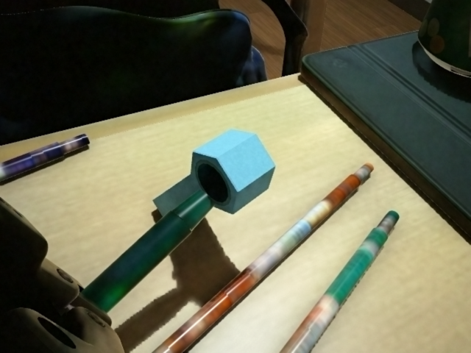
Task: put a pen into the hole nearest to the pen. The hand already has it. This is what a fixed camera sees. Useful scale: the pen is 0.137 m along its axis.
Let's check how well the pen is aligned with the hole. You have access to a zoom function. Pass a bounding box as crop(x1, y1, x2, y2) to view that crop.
crop(140, 140, 290, 290)
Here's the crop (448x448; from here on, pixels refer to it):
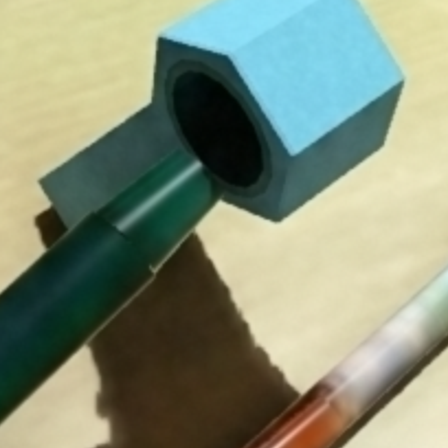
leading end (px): (200, 171)
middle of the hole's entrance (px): (216, 129)
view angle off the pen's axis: 78°
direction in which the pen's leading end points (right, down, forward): [0.70, -0.65, 0.29]
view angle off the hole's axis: 61°
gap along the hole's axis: 2.6 mm
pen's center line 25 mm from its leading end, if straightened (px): (45, 275)
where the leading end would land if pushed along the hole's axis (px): (214, 161)
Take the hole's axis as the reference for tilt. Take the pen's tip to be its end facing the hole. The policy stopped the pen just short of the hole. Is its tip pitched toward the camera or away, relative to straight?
Its tip is pitched toward the camera.
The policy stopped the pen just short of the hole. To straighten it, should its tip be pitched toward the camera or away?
Its tip should be pitched away from the camera.
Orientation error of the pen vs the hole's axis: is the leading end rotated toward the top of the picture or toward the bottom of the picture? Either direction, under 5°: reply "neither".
up
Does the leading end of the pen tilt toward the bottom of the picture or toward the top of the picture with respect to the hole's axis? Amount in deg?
up, 9°
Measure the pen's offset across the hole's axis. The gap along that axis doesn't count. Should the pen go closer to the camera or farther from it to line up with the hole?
Closer
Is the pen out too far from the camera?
Yes
